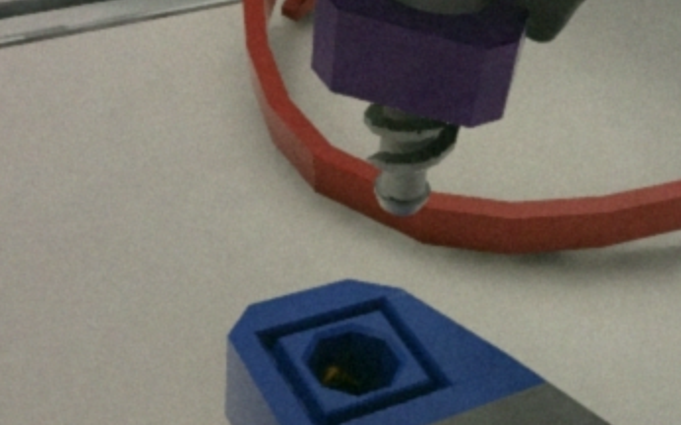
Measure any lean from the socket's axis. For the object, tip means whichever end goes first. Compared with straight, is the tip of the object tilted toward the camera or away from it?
The tip is tilted 7° away from the camera.
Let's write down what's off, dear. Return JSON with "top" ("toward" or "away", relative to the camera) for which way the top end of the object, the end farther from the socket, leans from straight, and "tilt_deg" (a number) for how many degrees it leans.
{"top": "toward", "tilt_deg": 7}
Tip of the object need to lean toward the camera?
Yes
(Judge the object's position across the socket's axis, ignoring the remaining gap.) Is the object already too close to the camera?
No
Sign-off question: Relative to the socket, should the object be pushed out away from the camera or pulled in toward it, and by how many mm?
In toward the camera, 2.2 mm
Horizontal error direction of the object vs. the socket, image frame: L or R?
R
